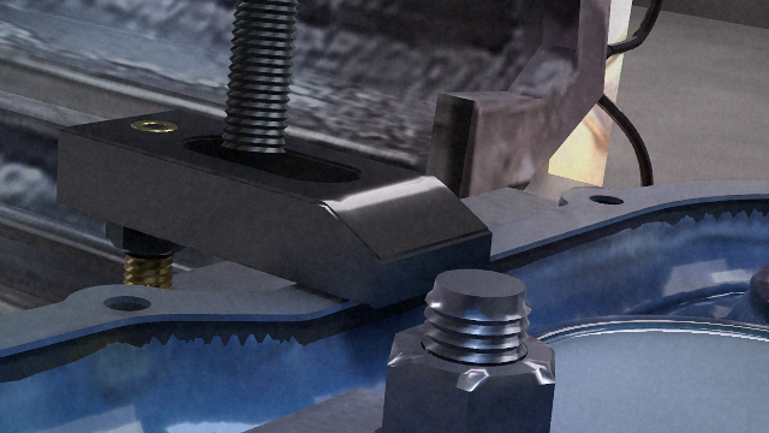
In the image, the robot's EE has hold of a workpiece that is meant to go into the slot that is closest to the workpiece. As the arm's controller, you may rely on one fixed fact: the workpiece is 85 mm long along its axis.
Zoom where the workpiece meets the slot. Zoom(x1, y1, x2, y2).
zoom(70, 0, 450, 380)
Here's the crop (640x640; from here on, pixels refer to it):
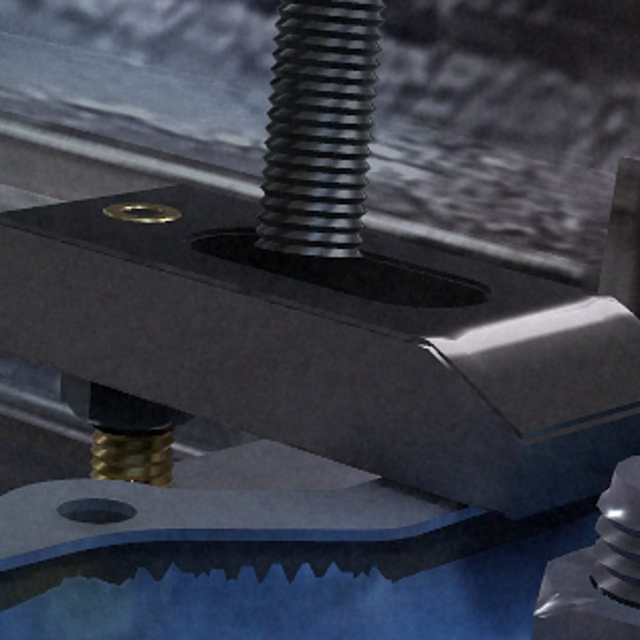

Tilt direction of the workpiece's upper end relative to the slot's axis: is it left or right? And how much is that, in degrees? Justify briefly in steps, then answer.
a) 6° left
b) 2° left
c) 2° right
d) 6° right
Bottom at (308, 250)
30 mm back along its center line: (328, 30)
If it were straight, that would be at (321, 32)
The difference has a component of 6.7 px right
At about 7.44 px/mm, that's 6.7 / 7.44 = 0.9 mm
Its upper end leans asin(0.9 / 30) = 2° that way, so its bottom points left
Answer: c

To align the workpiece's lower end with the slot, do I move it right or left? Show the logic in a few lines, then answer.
Bottom at (308, 250), slot at (333, 266)
Gap along the axis ≈ 2.0 mm
Pushed straight in, it lands at (307, 264)
Its miss has a component of 25.9 px left
Scale that way ≈ 7.31 px/mm
Offset = 25.9 / 7.31 = 3.5 mm
Answer: Right

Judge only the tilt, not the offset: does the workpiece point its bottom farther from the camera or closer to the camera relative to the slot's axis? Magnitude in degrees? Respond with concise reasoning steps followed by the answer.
If it were straight, the workpiece would be seen about 77° from end-on
It's seen about 85° from end-on
Its upper end leans 85 - 77 = 8° farther from the camera, so its bottom points closer to the camera
Answer: Closer, 8°
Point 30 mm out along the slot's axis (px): (347, 49)
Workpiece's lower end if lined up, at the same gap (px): (334, 251)
